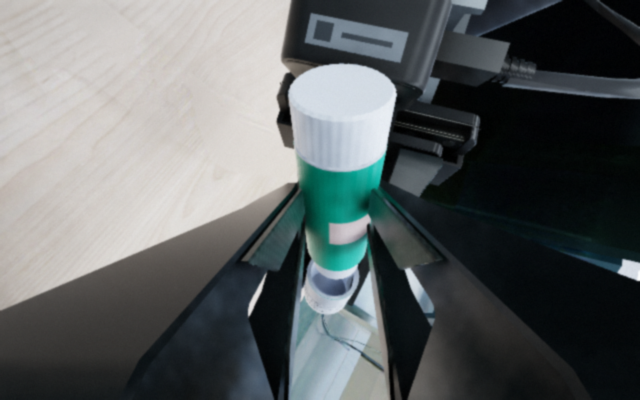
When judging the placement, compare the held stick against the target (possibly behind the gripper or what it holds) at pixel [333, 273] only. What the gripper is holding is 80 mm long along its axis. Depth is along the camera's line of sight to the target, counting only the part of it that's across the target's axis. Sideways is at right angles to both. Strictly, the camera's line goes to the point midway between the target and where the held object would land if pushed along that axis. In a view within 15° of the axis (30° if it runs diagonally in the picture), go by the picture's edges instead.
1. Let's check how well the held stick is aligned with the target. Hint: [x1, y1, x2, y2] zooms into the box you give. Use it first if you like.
[250, 160, 460, 370]
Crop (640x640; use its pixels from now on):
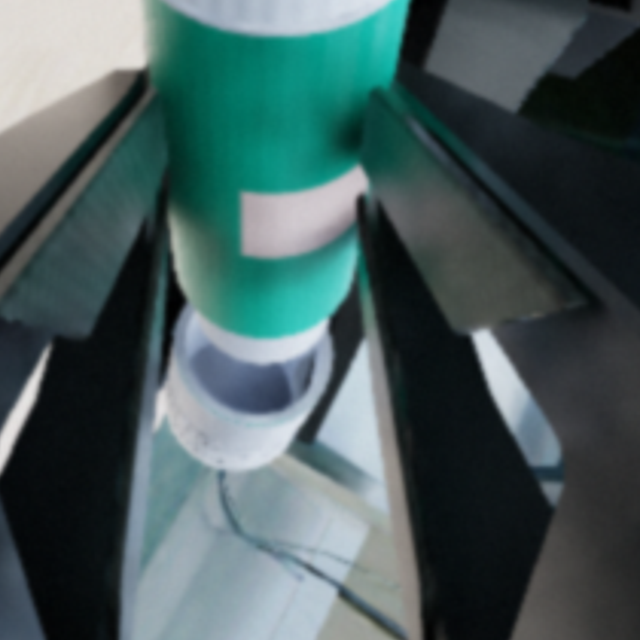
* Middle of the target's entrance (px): (254, 344)
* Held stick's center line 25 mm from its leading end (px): (265, 203)
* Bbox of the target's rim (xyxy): [184, 279, 322, 414]
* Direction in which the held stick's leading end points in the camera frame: [0.03, 0.63, 0.78]
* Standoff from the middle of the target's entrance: 10.6 mm
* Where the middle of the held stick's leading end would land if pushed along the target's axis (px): (252, 325)
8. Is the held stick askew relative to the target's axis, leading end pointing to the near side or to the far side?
Near side
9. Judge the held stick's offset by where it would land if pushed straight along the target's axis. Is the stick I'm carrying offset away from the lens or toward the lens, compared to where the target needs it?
It's offset away from the lens.
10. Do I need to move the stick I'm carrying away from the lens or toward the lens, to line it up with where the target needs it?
I need to move it toward the lens.
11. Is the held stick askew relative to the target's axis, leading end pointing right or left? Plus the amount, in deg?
8° right
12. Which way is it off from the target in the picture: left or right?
Left
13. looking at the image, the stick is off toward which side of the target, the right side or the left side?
the left side
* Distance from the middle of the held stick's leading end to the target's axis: 3.1 mm
